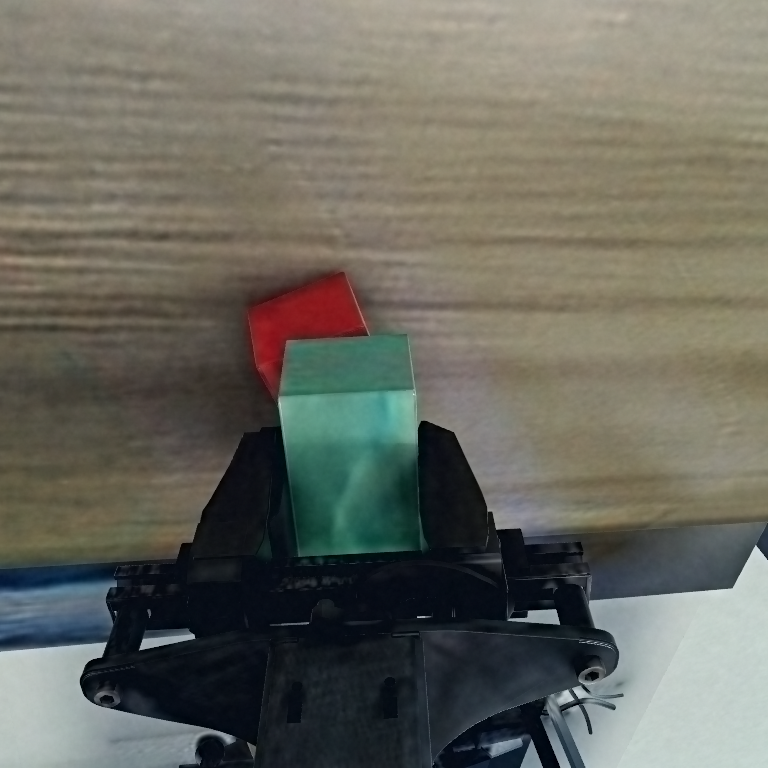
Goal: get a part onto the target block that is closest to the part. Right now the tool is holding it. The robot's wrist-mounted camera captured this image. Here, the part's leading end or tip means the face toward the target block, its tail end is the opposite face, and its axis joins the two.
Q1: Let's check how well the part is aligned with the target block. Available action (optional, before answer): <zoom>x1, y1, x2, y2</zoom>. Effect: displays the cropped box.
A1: <zoom>50, 170, 490, 610</zoom>
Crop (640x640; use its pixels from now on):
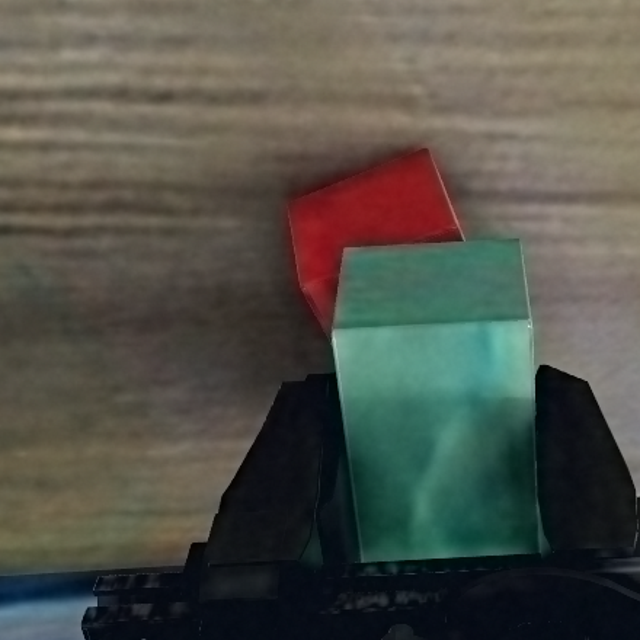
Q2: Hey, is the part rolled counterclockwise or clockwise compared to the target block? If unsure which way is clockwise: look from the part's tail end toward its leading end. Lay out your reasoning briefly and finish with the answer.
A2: Across its leading end, its midline runs from (361, 395) to (527, 385)
Matched to the target block, that would run from (366, 415) to (522, 365)
So it's rolled about 17° clockwise
So: clockwise
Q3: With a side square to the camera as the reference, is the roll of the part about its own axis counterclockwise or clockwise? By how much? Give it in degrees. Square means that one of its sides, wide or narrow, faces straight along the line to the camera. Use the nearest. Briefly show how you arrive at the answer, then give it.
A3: Across its leading end, its midline runs from (361, 395) to (527, 385)
Square to the camera, that would run from (360, 391) to (527, 389)
So it's rolled about 4° counterclockwise
So: 4° counterclockwise
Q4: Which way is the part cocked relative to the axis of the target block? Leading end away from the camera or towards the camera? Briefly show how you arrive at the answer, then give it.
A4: Leading end at (444, 390)
20 mm back along its center line: (444, 454)
If it were straight, that would be at (465, 463)
The difference has a component of 13.2 px towards the camera
At about 4.35 px/mm, that's 13.2 / 4.35 = 3.0 mm
Its tail end leans asin(3.0 / 20) = 9° that way, so its leading end points away from the camera
So: away
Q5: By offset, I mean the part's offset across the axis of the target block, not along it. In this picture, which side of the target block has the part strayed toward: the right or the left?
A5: It has strayed toward the right.
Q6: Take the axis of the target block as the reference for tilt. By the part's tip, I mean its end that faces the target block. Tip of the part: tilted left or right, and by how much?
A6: Right by 8°
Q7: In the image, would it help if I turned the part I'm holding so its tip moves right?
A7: No
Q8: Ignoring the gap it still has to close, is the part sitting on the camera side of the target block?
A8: Yes
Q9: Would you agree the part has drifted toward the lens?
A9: Yes
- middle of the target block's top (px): (436, 376)
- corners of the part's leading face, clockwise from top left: (343, 247), (520, 236), (532, 515), (376, 525)
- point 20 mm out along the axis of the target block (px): (456, 446)
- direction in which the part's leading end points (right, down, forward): [-0.03, -0.48, 0.88]
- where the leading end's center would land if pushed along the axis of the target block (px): (436, 364)
